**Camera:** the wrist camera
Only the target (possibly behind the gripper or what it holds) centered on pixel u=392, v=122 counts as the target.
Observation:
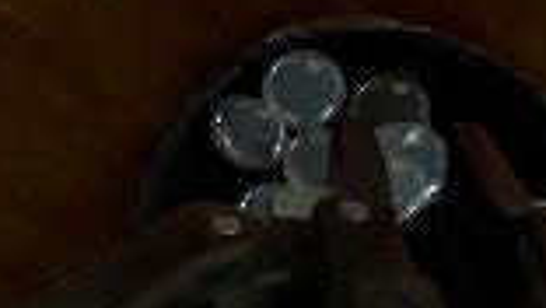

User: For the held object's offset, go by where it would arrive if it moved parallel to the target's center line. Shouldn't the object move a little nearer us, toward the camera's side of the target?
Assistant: No

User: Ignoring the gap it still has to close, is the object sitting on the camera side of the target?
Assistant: Yes
